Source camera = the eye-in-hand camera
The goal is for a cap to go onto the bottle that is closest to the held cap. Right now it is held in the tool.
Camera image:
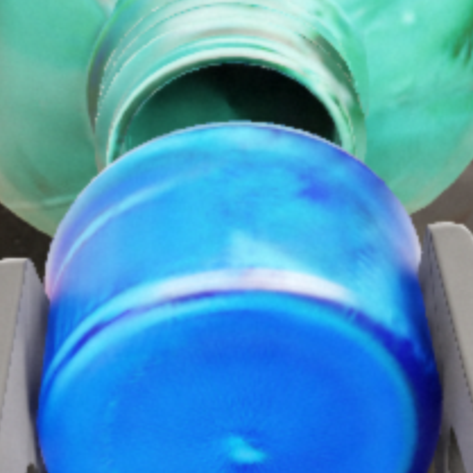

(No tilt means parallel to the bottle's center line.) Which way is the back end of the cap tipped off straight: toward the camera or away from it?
The back end is tipped away from the camera.
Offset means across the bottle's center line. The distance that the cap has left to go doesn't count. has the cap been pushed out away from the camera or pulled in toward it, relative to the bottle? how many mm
pushed out away from the camera, 1.9 mm
